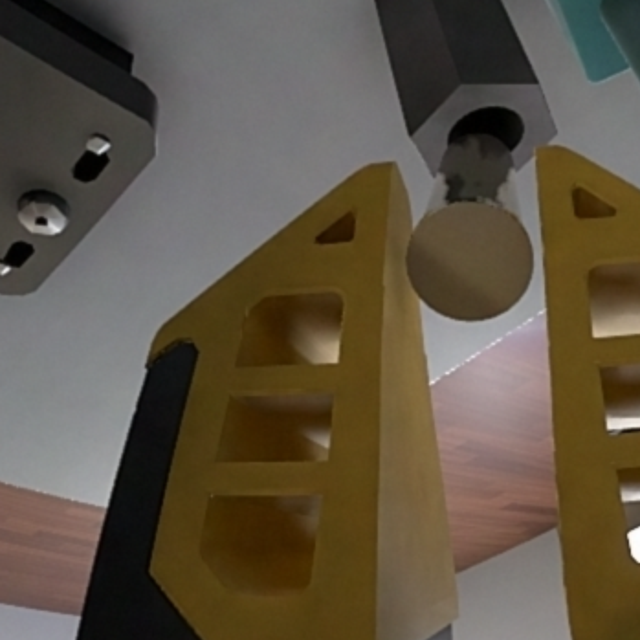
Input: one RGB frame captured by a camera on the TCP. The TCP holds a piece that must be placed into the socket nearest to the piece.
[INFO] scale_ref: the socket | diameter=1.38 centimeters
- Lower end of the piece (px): [477, 169]
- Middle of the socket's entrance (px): [486, 136]
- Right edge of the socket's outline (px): [524, 123]
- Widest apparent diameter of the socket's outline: 80 px
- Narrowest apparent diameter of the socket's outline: 54 px
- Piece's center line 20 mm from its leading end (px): [474, 202]
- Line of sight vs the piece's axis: 14°
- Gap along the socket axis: 6 mm
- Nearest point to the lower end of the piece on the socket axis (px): [495, 161]
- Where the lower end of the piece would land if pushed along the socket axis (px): [469, 144]
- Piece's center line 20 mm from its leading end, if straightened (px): [509, 262]

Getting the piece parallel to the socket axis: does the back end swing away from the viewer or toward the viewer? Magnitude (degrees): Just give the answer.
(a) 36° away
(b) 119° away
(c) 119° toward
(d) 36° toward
a

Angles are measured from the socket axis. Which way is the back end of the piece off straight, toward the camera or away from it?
Toward the camera, by 36°.

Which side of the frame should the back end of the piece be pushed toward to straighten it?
Right
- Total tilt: 36°
